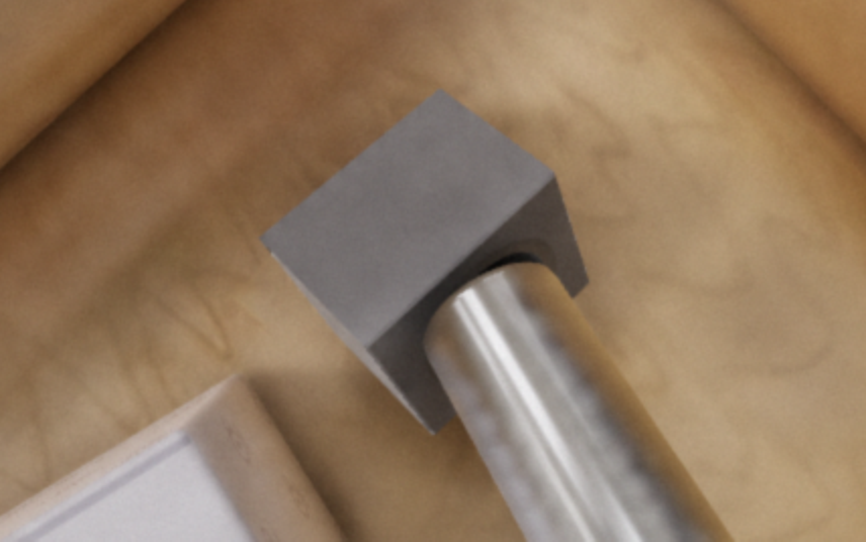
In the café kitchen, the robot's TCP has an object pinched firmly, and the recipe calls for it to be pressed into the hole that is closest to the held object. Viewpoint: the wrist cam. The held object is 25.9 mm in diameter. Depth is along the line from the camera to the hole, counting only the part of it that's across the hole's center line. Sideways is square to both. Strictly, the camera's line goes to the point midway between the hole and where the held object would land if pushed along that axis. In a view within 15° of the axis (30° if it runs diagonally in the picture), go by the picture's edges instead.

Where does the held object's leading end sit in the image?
[487, 308]

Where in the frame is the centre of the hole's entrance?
[493, 311]

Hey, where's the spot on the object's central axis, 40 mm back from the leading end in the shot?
[609, 509]

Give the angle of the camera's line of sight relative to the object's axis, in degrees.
62.9°

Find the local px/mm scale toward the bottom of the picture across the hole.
5.4

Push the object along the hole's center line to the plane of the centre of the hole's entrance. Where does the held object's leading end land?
[465, 288]

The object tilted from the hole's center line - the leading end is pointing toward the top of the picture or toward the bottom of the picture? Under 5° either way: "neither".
Up

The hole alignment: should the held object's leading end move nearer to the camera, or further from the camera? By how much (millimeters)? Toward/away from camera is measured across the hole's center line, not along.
Further, 13.2 mm

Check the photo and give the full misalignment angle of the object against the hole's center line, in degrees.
15.1°
